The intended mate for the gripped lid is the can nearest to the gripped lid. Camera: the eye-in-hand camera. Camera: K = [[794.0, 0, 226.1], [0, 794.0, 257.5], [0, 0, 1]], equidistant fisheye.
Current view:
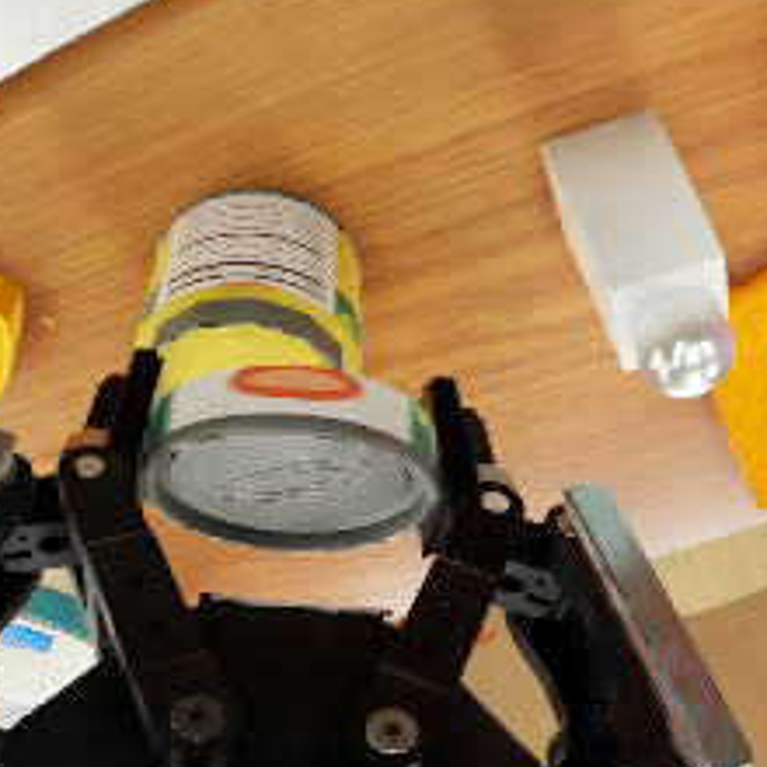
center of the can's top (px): (243, 394)
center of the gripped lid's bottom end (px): (292, 443)
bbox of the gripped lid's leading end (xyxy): [150, 364, 434, 500]
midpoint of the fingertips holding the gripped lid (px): (292, 386)
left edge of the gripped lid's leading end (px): (150, 429)
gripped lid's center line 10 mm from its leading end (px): (289, 484)
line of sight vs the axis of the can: 50°
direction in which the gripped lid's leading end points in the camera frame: [0.11, -0.75, 0.65]
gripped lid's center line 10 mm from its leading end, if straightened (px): (289, 480)
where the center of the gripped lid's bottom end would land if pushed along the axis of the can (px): (297, 340)
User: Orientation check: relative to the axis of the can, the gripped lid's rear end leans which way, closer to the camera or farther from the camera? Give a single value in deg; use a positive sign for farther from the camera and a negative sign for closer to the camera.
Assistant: 9
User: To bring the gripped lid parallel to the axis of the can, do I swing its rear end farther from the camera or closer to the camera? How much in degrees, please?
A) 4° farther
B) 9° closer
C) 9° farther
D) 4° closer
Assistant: B
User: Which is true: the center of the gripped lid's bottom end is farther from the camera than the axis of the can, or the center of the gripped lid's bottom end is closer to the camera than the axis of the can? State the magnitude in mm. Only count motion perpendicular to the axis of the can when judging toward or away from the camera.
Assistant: 22 mm closer
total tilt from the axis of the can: 9°
